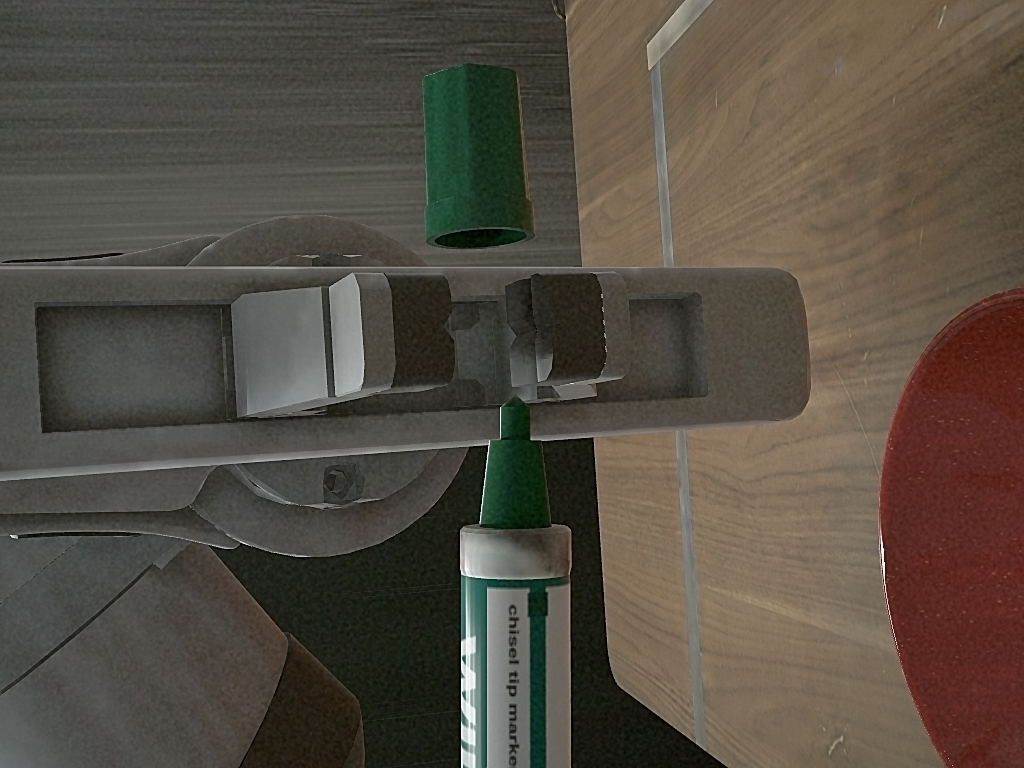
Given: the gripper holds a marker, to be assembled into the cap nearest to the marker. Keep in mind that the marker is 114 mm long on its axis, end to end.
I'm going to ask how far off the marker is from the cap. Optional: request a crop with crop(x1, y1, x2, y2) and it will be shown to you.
crop(300, 160, 830, 690)
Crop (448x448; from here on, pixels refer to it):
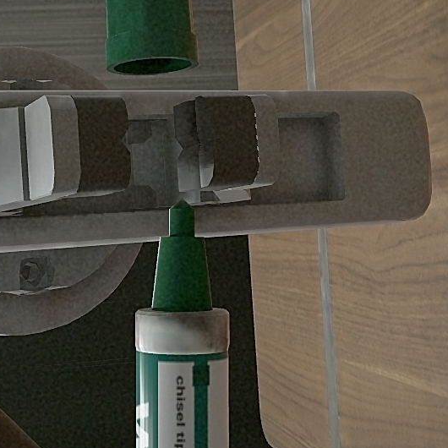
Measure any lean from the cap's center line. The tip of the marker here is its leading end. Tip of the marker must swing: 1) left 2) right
1
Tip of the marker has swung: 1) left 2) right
2
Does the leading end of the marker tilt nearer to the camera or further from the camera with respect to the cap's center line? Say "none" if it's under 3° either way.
none
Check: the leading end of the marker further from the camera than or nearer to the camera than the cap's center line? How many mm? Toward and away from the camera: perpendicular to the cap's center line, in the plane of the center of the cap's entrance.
8.2 mm nearer
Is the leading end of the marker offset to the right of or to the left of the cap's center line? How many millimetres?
3.9 mm right
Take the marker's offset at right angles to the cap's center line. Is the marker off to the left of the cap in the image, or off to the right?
It's off to the right.
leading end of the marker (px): [182, 198]
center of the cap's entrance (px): [152, 66]
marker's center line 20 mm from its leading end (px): [182, 309]
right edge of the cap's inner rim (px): [192, 64]
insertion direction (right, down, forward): [-0.06, -1.00, 0.07]
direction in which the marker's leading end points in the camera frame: [0.00, -1.00, 0.06]
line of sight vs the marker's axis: 87°
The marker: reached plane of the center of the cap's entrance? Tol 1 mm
no
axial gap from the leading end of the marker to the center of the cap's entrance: 25.9 mm
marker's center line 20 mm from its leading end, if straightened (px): [189, 309]
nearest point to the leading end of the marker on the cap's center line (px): [161, 201]
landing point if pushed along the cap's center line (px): [173, 56]
